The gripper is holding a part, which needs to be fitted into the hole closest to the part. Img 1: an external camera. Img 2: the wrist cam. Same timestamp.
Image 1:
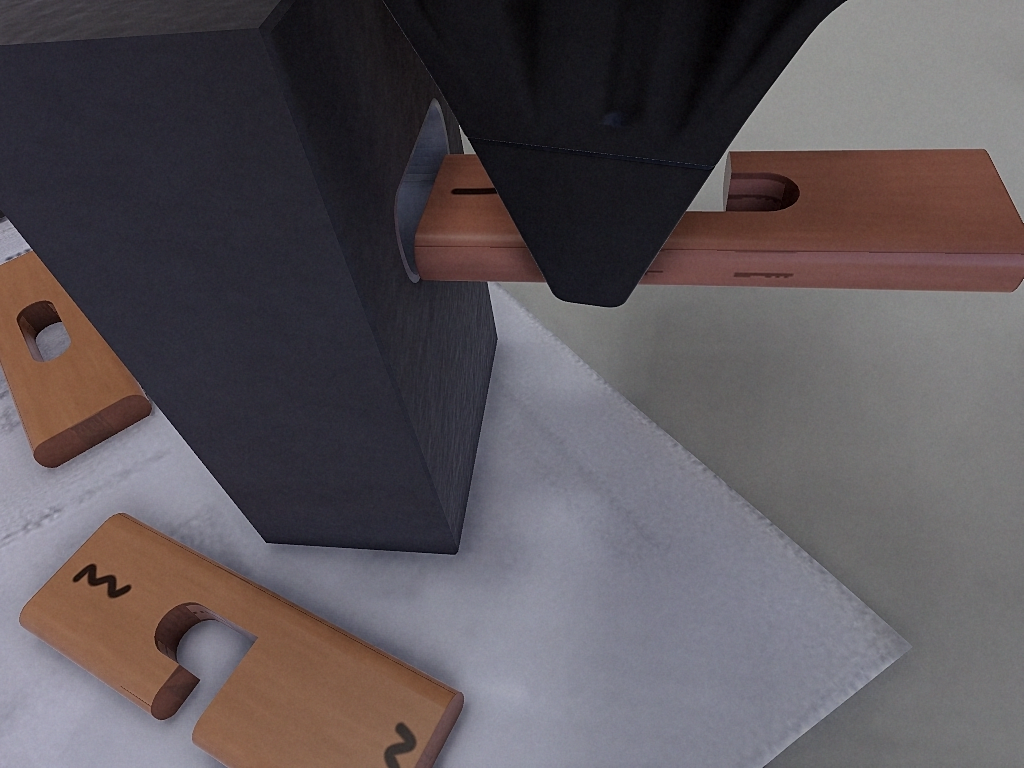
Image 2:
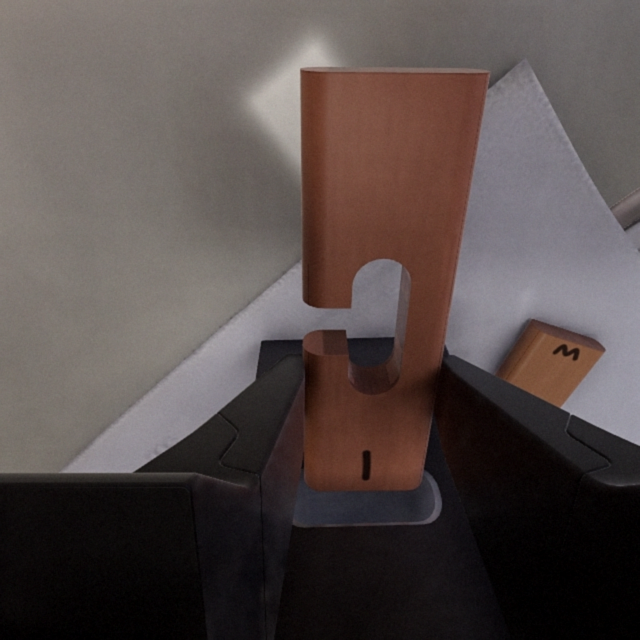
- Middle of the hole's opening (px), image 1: (426, 187)
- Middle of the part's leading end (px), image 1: (436, 214)
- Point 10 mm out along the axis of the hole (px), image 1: (483, 185)
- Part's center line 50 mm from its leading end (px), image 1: (730, 216)
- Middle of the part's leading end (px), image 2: (362, 475)
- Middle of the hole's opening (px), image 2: (360, 494)
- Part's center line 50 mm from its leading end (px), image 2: (376, 295)
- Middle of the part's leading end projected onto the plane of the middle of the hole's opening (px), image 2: (362, 477)
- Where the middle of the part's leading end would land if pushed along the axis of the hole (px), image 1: (430, 214)

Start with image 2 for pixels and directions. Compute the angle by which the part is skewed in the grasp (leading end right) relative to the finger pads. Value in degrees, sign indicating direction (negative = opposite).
1

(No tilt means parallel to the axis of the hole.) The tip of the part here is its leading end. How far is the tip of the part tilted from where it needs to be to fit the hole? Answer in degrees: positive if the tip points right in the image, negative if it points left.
-2°

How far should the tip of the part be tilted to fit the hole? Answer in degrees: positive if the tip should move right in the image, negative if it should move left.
+2°

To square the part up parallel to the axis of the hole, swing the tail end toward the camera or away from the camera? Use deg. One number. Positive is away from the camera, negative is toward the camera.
-1

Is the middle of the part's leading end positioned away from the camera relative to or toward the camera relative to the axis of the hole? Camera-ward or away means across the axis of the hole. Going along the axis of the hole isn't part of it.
Away

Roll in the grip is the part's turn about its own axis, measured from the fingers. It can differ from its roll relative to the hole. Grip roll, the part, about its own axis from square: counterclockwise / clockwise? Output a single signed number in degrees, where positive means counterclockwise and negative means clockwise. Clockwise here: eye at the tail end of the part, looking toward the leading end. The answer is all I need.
0
